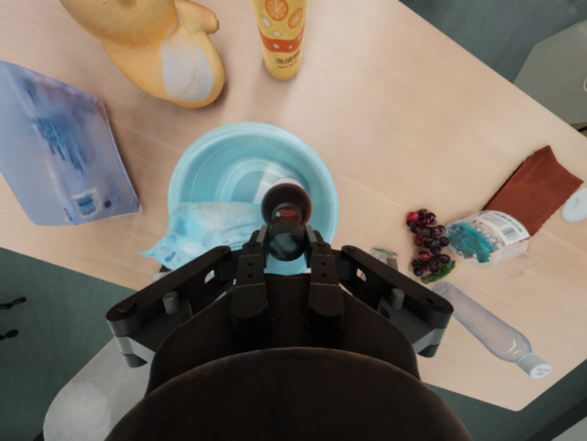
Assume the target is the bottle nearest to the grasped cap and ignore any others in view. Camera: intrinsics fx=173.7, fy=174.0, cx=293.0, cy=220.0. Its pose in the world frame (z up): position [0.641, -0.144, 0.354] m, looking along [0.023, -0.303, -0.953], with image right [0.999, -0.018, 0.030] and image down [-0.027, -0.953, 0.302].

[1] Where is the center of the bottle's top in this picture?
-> (286, 217)
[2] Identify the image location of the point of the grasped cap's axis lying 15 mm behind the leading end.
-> (286, 246)
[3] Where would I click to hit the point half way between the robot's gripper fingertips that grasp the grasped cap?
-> (286, 237)
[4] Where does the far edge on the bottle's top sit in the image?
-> (286, 231)
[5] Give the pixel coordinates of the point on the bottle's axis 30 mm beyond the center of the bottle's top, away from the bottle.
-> (286, 227)
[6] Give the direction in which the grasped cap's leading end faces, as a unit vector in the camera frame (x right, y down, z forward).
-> [-0.03, -0.52, 0.85]
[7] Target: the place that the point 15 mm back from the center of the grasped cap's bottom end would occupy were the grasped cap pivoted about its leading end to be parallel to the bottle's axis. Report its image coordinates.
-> (286, 242)
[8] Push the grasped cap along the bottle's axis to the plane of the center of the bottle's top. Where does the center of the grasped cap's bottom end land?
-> (286, 222)
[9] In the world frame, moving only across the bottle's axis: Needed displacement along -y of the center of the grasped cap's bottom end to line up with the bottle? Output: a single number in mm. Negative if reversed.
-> -5.3
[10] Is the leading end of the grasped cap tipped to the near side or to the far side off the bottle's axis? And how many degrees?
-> near side, 14°
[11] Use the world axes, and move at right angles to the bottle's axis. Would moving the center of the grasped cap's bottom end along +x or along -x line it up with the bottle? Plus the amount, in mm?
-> 0.0 mm
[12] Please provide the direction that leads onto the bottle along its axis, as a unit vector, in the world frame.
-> [0.00, 0.00, -1.00]
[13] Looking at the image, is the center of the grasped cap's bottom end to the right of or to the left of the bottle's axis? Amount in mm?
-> right, 0.3 mm
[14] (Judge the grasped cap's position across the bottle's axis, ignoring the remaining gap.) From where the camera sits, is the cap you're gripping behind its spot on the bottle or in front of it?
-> Behind
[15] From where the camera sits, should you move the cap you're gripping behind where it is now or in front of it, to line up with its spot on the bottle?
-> In front
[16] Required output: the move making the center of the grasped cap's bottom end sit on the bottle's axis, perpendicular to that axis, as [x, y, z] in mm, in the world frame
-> [0.0, 5.3, 0.0]
